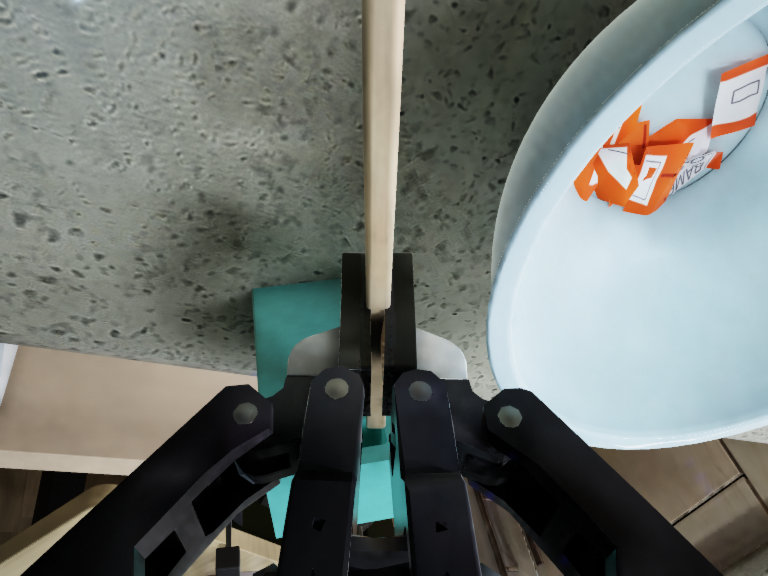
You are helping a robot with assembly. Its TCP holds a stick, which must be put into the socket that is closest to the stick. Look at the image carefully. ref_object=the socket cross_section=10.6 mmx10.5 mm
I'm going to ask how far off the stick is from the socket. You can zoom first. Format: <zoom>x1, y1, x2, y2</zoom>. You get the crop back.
<zoom>310, 350, 420, 460</zoom>
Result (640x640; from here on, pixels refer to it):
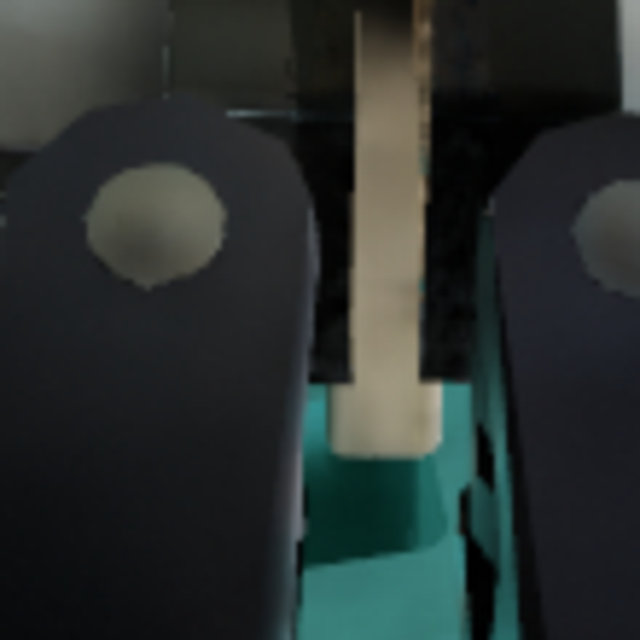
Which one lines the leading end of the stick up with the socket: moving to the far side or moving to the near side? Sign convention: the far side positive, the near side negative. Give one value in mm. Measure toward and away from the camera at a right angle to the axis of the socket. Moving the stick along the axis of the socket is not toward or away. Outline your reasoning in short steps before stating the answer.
Leading end at (382, 408), socket at (342, 478)
Gap along the axis ≈ 4.6 mm
Pushed straight in, it lands at (381, 455)
Its miss has a component of 23.1 px to the far side
Scale that way ≈ 15.34 px/mm
Offset = 23.1 / 15.34 = 1.5 mm
Answer: -1.5
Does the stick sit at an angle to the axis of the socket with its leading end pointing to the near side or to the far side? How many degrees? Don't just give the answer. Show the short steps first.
Leading end at (382, 408)
30 mm back along its center line: (388, 123)
If it were straight, that would be at (392, 61)
The difference has a component of 58.8 px to the near side
At about 15.96 px/mm, that's 58.8 / 15.96 = 3.7 mm
Its back end leans asin(3.7 / 30) = 7° that way, so its leading end points to the far side
Answer: 7° to the far side
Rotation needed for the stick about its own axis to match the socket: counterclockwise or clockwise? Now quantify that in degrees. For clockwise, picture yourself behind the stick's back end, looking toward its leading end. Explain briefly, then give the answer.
Across its leading end, its midline runs from (326, 409) to (439, 407)
Matched to the socket, that would run from (326, 417) to (438, 399)
So it's rolled about 10° clockwise
Answer: 10° counterclockwise
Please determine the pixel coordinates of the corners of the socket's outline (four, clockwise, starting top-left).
(234, 412), (416, 385), (453, 545), (264, 575)
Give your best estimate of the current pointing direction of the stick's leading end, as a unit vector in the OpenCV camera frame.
[-0.02, 0.63, 0.78]
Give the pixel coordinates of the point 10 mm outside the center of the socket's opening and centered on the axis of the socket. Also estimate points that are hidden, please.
(343, 374)
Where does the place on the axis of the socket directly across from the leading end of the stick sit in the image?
(343, 430)
